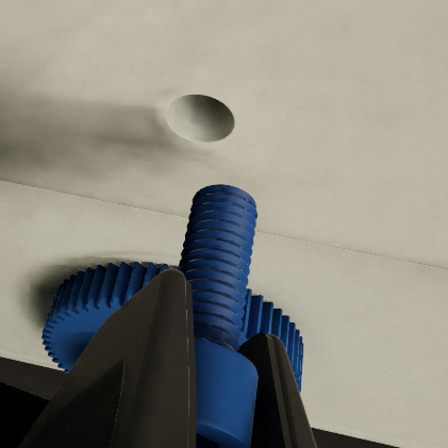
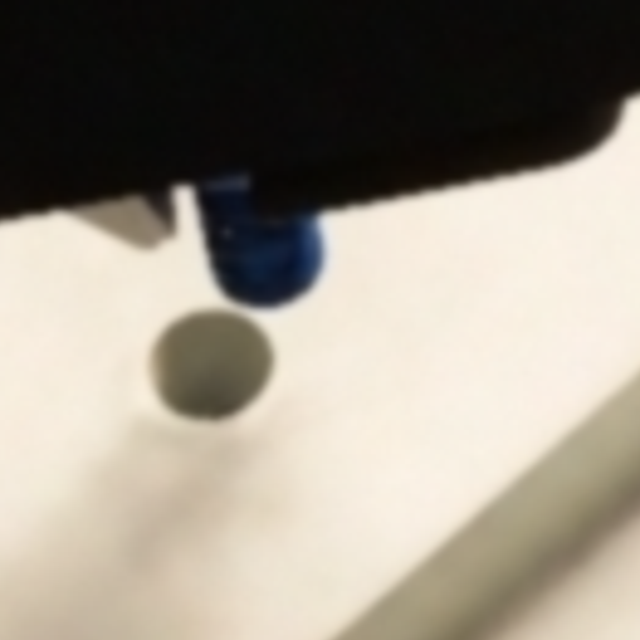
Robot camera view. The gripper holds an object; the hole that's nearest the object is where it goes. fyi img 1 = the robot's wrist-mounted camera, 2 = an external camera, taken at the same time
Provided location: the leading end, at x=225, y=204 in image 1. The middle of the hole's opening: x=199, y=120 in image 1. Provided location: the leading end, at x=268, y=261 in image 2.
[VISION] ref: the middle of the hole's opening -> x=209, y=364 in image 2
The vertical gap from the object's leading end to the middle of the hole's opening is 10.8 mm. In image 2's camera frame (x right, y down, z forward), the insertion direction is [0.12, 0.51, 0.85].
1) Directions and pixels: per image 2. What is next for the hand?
Shift the object 5.8 mm left. Then guide it straight in.
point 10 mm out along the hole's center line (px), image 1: x=186, y=178
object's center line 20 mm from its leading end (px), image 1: x=198, y=358
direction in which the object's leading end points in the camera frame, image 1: [0.21, -0.76, 0.62]
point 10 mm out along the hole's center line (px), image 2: x=190, y=292
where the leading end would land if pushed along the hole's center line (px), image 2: x=288, y=339
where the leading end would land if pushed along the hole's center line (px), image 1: x=236, y=140
